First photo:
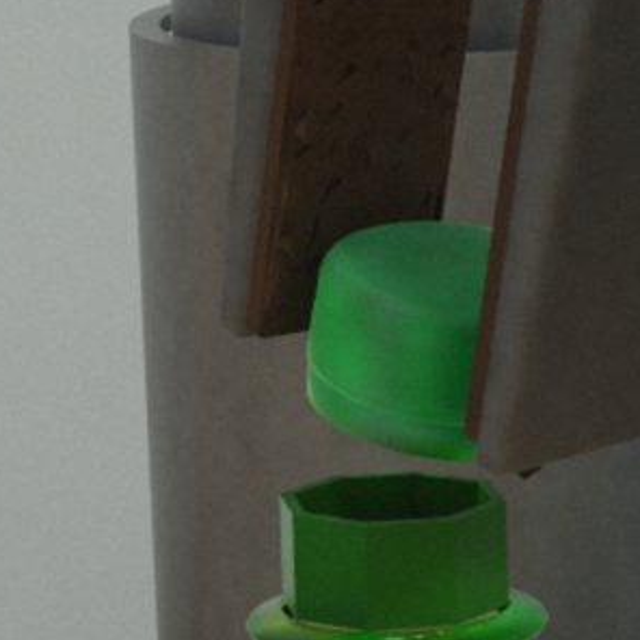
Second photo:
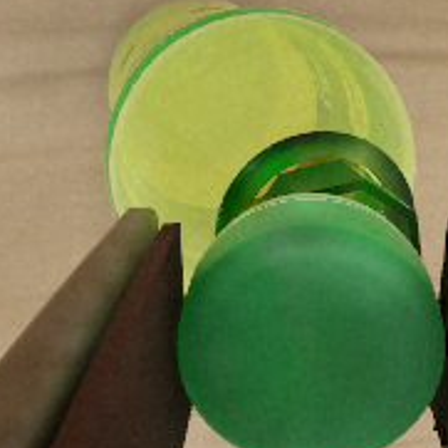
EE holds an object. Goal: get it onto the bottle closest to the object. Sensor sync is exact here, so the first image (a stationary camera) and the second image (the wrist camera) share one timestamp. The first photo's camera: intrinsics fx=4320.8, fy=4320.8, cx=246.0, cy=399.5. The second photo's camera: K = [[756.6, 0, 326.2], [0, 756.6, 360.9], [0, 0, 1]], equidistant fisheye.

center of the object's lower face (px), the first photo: [443, 403]
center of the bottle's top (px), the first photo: [392, 496]
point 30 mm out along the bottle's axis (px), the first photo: [383, 220]
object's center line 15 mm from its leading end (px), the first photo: [462, 272]
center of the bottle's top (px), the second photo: [344, 264]
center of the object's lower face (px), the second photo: [310, 306]
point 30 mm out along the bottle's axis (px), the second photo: [426, 367]
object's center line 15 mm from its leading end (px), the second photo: [311, 362]
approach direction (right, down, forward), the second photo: [-0.27, -0.47, 0.84]
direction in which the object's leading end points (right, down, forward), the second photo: [-0.02, -0.46, 0.89]
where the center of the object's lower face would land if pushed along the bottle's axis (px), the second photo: [290, 273]
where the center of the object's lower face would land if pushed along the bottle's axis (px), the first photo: [446, 506]

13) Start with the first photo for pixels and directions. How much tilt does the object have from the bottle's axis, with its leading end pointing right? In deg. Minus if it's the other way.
-9

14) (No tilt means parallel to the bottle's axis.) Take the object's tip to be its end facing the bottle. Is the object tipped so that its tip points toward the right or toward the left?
Its tip points toward the left.

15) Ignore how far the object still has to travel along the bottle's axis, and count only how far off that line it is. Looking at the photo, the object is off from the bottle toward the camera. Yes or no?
Yes

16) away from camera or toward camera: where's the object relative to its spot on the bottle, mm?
toward camera, 5.2 mm

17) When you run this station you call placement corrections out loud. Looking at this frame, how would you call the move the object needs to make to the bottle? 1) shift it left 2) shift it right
1

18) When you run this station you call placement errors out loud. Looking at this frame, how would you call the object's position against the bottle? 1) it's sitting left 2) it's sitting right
2

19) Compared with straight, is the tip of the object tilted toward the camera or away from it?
The tip is tilted 11° away from the camera.

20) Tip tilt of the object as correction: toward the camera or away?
As correction, the tip should be tilted 11° toward the camera.

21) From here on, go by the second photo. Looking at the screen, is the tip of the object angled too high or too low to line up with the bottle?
Too low
